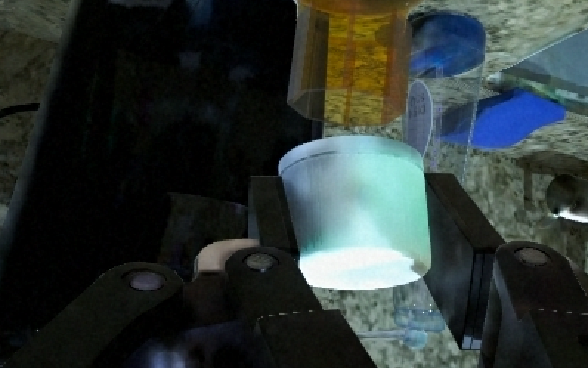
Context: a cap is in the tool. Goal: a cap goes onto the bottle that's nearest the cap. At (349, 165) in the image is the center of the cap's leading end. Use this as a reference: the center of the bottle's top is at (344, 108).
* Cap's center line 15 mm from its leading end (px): (351, 229)
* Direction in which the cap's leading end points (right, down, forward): [0.04, -0.91, 0.42]
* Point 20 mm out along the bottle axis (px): (335, 192)
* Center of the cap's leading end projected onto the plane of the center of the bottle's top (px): (355, 109)
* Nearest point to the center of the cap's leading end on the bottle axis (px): (338, 164)
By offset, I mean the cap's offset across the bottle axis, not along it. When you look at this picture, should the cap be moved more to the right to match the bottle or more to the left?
left
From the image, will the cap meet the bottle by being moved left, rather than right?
Yes
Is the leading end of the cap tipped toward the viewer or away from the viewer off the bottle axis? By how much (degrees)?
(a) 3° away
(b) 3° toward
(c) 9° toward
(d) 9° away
d
